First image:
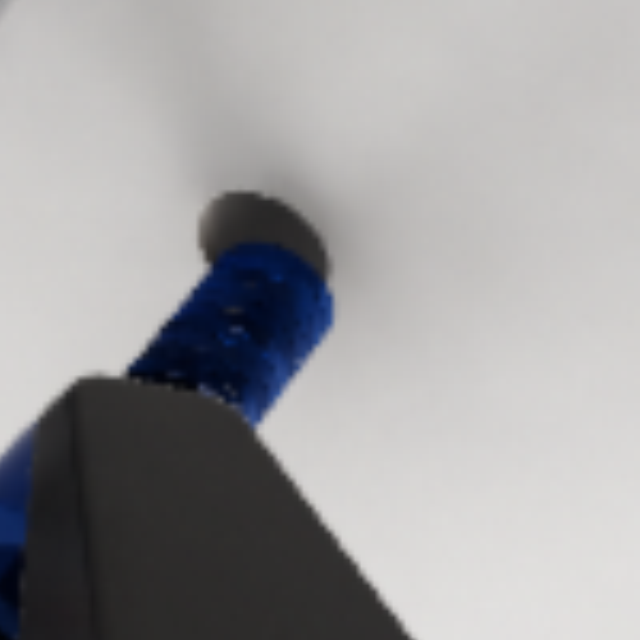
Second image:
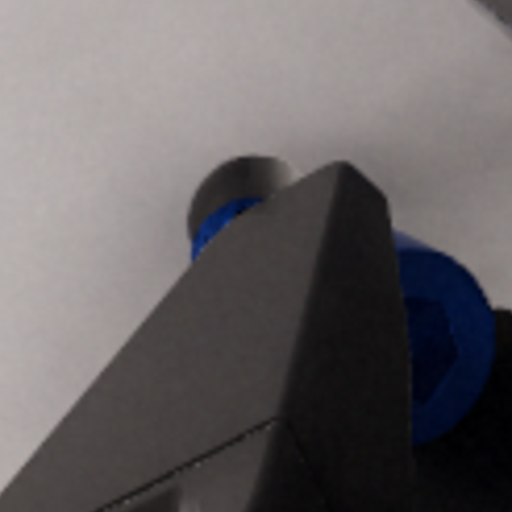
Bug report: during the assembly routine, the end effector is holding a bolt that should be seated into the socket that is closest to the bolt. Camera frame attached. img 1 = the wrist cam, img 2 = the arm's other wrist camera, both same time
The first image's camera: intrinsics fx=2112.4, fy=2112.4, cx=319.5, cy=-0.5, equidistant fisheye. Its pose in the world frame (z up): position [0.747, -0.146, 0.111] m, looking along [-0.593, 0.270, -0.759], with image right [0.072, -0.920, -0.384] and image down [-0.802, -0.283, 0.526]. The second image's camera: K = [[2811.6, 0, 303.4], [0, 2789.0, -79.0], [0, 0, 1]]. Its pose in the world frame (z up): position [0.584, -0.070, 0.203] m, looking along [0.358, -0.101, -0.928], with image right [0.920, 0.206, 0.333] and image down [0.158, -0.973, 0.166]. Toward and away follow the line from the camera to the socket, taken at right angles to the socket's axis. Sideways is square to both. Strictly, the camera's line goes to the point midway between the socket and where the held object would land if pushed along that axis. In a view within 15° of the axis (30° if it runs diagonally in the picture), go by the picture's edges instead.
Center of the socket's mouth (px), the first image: [261, 250]
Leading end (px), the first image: [276, 291]
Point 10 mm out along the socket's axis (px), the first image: [194, 352]
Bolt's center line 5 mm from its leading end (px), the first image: [239, 339]
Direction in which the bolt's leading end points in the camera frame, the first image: [0.44, -0.49, 0.75]
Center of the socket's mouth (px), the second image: [251, 217]
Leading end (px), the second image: [243, 251]
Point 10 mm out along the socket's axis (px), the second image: [297, 256]
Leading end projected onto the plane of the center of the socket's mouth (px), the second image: [234, 243]
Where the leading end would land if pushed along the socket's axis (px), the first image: [289, 270]

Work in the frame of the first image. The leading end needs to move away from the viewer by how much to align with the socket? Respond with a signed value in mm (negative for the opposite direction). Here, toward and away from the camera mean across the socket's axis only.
-0.1

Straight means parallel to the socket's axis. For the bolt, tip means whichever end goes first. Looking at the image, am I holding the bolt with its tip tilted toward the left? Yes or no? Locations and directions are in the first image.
No

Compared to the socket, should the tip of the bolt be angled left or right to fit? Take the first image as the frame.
Left.
